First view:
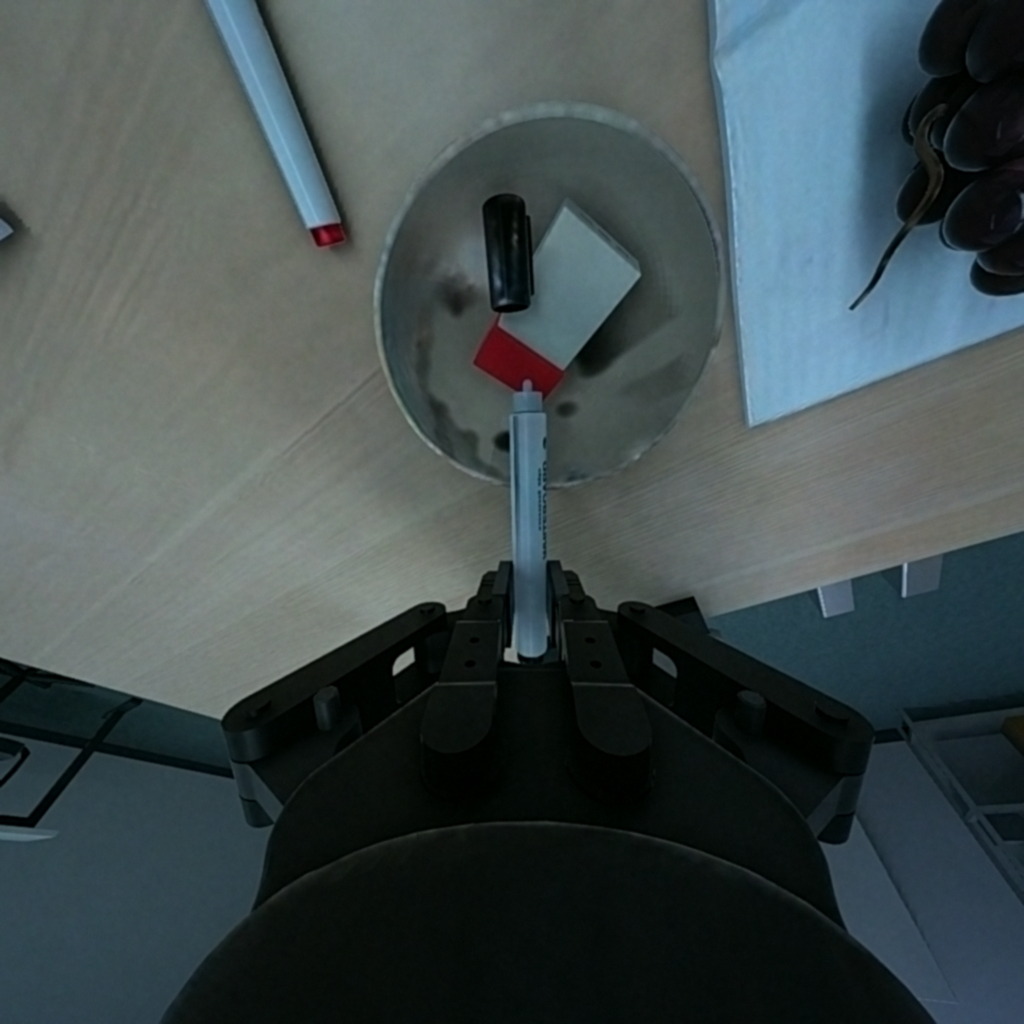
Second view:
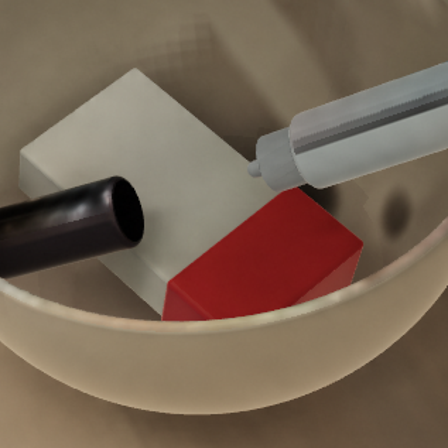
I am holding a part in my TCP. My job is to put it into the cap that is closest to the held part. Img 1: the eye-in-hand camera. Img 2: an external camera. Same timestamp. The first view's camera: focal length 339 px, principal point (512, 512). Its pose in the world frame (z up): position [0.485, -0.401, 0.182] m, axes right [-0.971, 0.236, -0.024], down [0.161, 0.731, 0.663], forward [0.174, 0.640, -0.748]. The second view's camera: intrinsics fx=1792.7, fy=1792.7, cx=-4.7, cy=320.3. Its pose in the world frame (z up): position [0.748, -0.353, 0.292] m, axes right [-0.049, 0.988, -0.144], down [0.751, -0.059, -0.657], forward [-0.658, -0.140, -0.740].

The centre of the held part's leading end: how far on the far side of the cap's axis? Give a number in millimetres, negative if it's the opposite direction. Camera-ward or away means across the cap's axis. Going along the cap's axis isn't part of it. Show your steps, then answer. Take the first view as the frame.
The first view: leading end at (527, 379), cap at (511, 308)
The second view: leading end at (248, 171), cap at (128, 210)
Let g be the gap along the axis, d the offset away from the first view's camera, and s the offset to the right in the first view
s ≈ 4.3 mm
In the first view it looks 24.6 mm out along the axis: 0.98 g + 0.2 d = 24.6
In the second view it looks -1.4 mm across the axis (down is positive): 0.78 d - 0.63 s = -1.4
Solving: g = 24.8 mm, d = 1.7 mm
Answer: 1.7
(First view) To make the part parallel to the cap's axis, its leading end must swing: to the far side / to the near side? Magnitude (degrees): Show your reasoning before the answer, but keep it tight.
Leading end at (527, 379)
50 mm back along its center line: (529, 503)
If it were straight, that would be at (535, 499)
The difference has a component of 4.0 px to the near side
At about 0.69 px/mm, that's 4.0 / 0.69 = 5.8 mm
Its tail end leans asin(5.8 / 50) = 7° that way, so its leading end points to the far side
Answer: near side, 7°
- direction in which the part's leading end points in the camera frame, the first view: [-0.02, -0.98, -0.22]
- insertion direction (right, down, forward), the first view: [-0.08, -0.94, -0.33]
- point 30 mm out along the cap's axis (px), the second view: (267, 173)
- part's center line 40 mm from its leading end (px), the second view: (437, 108)
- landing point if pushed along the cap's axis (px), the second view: (135, 201)
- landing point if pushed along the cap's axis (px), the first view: (522, 308)
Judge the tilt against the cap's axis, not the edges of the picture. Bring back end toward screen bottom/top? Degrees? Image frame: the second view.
Toward screen bottom, 3°
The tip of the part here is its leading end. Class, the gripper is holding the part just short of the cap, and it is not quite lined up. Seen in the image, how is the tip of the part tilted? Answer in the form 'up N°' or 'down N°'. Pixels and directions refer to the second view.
down 3°
